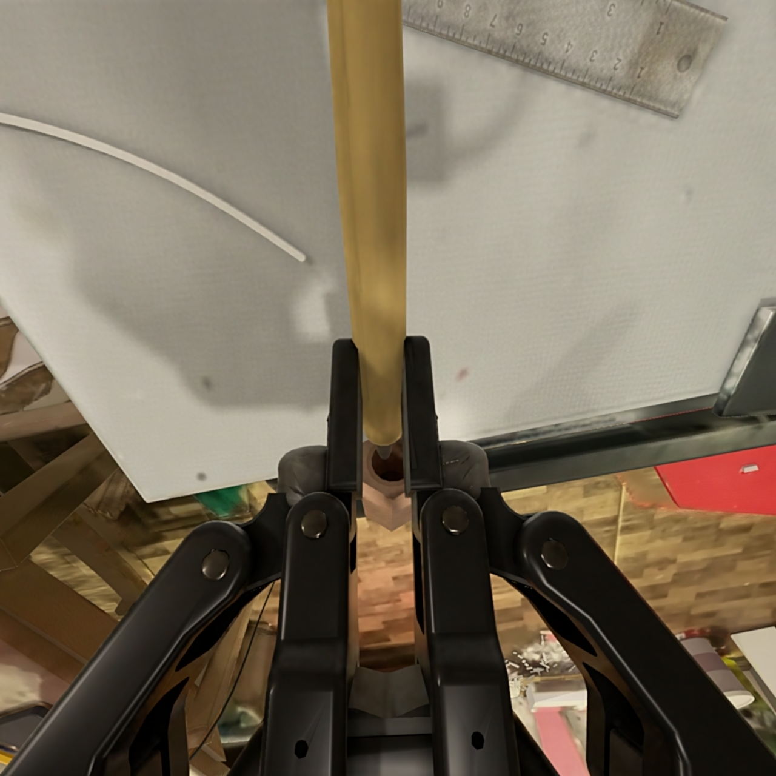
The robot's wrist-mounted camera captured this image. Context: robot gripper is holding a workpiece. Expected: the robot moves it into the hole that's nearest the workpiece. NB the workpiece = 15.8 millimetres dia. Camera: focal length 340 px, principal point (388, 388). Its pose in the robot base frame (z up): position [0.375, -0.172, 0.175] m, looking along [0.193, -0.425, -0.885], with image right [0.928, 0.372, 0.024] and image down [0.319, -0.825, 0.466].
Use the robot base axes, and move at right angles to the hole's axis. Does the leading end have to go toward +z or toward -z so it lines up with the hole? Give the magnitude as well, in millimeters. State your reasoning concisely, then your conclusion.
Move to the right ≈ 3.1 mm, along [0.93, 0.38, 0.02]
Move further from the camera ≈ -2.2 mm, along [-0.16, 0.43, -0.89]
z: 3.1 × 0.02 + -2.2 × -0.89 = 2.0 mm
So: +z, 2.0 mm

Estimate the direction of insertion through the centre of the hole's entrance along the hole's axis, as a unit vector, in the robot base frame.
[0.34, -0.82, -0.46]

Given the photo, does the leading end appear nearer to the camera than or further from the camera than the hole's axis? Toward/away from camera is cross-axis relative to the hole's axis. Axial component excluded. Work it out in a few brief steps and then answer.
Leading end at (384, 455), hole at (392, 461)
Gap along the axis ≈ 0.5 mm
Pushed straight in, it lands at (384, 456)
Its miss has a component of 5.1 px further from the camera
Scale that way ≈ 2.35 px/mm
Offset = 5.1 / 2.35 = 2.2 mm
So: Further

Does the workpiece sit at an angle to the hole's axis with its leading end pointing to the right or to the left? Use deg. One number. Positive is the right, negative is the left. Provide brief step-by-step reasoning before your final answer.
Leading end at (384, 455)
50 mm back along its center line: (380, 372)
If it were straight, that would be at (382, 382)
The difference has a component of 1.9 px to the left
At about 3.54 px/mm, that's 1.9 / 3.54 = 0.5 mm
Its rear end leans asin(0.5 / 50) = 1° that way, so its leading end points to the right
So: 1

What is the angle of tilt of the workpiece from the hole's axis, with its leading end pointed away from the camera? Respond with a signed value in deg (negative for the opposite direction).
-4

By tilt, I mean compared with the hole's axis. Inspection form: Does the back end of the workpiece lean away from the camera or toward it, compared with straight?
The back end leans 4° away from the camera.

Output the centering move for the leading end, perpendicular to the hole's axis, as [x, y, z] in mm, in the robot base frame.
[3.2, 0.2, 2.0]

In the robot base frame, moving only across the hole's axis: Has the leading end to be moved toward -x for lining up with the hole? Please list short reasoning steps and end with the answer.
Move to the right ≈ 3.1 mm, along [0.93, 0.38, 0.02]
Move further from the camera ≈ -2.2 mm, along [-0.16, 0.43, -0.89]
x: 3.1 × 0.93 + -2.2 × -0.16 = 3.2 mm
So: No
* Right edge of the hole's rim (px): (413, 461)
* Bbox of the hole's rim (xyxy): [371, 442, 413, 481]
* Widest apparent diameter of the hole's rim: 42 px
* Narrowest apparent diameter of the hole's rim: 39 px
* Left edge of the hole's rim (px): (371, 461)
